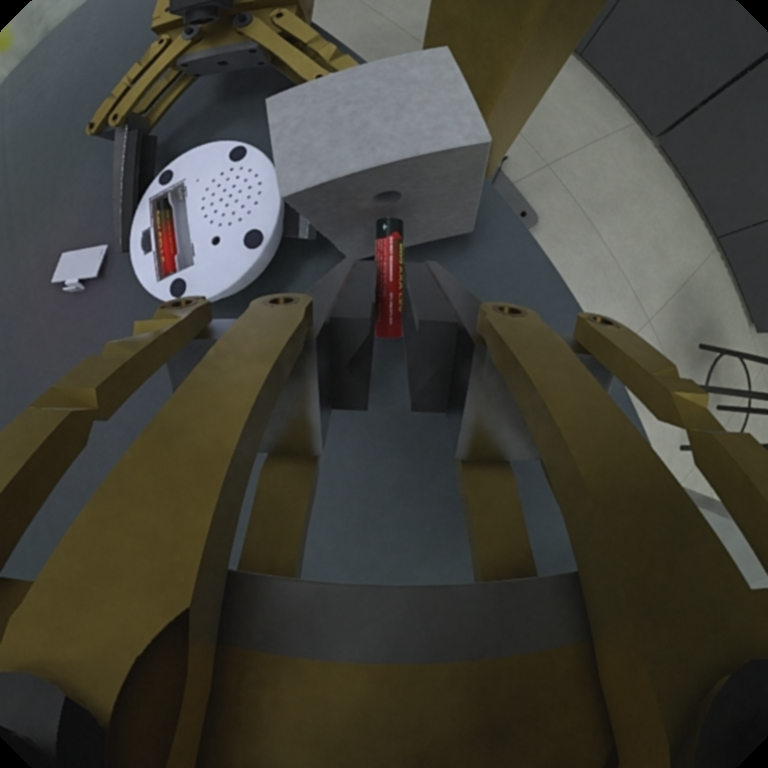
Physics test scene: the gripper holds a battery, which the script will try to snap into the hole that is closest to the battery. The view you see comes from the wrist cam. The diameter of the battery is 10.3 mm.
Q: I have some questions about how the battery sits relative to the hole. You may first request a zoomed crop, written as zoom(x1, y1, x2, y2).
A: zoom(320, 140, 470, 290)
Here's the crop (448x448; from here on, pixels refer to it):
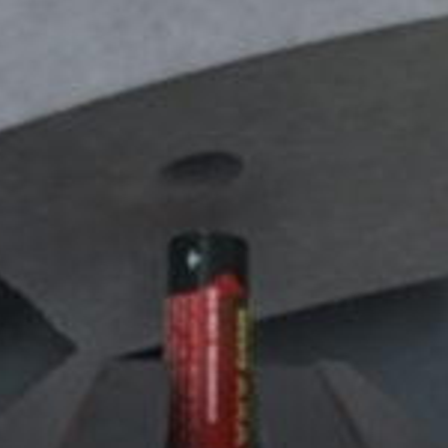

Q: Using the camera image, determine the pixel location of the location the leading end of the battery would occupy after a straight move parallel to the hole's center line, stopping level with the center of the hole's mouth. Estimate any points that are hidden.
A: (199, 202)

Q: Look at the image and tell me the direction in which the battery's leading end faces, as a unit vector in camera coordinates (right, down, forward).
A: [0.01, -0.97, -0.23]

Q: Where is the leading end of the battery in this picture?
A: (207, 233)

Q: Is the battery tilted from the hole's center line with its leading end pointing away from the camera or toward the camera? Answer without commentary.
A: Toward

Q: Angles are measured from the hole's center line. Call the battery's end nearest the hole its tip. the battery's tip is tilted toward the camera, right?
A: yes

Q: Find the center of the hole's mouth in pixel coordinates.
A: (197, 175)

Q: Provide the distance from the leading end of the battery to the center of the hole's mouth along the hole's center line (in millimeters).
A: 4.3

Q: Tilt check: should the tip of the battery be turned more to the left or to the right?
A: left

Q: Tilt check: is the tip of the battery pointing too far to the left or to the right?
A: right

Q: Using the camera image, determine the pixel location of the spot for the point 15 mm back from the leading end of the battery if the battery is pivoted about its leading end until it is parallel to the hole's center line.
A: (236, 343)

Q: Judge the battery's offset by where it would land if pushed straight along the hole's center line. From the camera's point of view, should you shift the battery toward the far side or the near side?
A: The near side

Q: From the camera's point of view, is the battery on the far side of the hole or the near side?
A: The far side

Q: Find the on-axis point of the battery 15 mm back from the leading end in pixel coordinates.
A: (206, 350)

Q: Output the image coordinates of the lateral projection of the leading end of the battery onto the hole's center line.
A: (205, 206)
